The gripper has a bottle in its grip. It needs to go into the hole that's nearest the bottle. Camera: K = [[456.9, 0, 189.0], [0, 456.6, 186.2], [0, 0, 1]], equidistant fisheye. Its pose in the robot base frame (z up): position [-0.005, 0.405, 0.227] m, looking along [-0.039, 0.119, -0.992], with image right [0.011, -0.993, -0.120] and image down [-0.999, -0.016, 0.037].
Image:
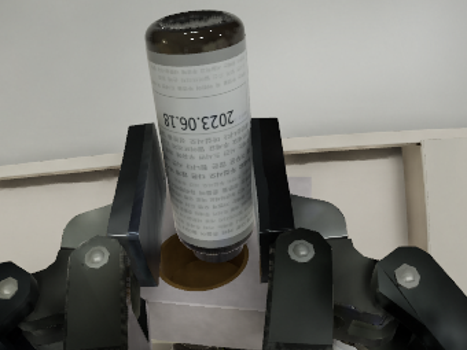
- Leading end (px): [217, 244]
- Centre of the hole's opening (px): [201, 256]
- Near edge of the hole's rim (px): [205, 287]
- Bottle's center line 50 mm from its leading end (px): [201, 93]
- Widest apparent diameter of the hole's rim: 86 px
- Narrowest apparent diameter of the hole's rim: 59 px
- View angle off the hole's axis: 46.7°
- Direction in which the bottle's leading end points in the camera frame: [0.11, 0.82, 0.57]
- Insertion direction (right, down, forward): [0.13, 0.81, 0.57]
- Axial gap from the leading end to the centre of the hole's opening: 12 mm
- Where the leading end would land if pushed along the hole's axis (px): [220, 271]
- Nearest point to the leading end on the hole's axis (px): [197, 229]

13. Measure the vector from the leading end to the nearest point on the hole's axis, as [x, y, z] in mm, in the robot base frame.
[3.7, 7.0, -6.7]

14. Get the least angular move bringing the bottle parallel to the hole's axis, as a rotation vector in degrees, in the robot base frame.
[-1, 0, 1]

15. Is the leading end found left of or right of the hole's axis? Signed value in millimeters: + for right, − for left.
6

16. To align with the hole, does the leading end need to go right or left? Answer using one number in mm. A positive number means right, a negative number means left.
-6

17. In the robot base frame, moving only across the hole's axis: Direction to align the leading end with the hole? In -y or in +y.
+y

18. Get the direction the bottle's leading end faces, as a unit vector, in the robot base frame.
[-0.84, -0.06, -0.55]

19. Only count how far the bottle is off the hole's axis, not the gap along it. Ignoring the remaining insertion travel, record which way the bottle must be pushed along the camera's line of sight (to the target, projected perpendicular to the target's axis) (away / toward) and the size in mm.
Away, 9 mm

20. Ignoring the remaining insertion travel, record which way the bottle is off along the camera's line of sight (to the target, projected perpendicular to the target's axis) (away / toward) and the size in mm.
Toward, 9 mm
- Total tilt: 1.1°
